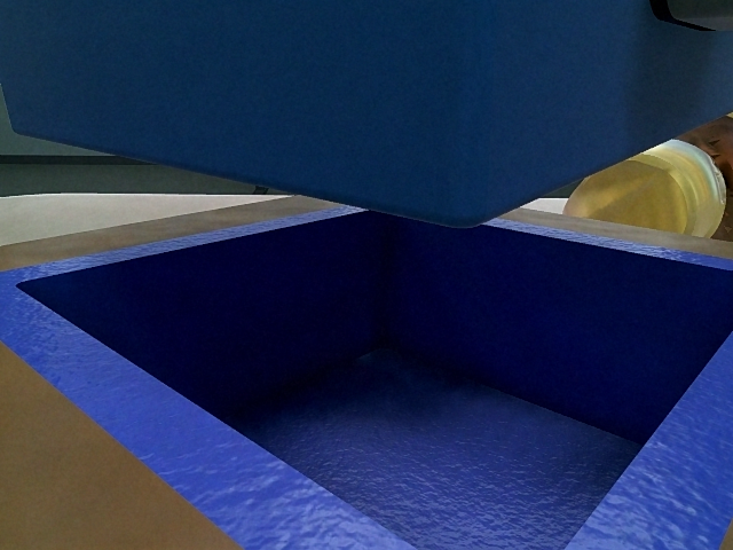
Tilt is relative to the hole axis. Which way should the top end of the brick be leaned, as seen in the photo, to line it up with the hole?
Right
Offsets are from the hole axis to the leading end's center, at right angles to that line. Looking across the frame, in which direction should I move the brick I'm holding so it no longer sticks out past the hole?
To the right.
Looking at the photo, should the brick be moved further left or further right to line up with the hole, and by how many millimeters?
Further right, 3 mm
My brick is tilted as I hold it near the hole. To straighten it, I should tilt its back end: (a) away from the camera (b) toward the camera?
a
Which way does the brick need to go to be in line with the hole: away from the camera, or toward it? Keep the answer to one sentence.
It needs to go toward the camera.
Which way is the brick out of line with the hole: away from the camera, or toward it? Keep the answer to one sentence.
It is out of line away from the camera.
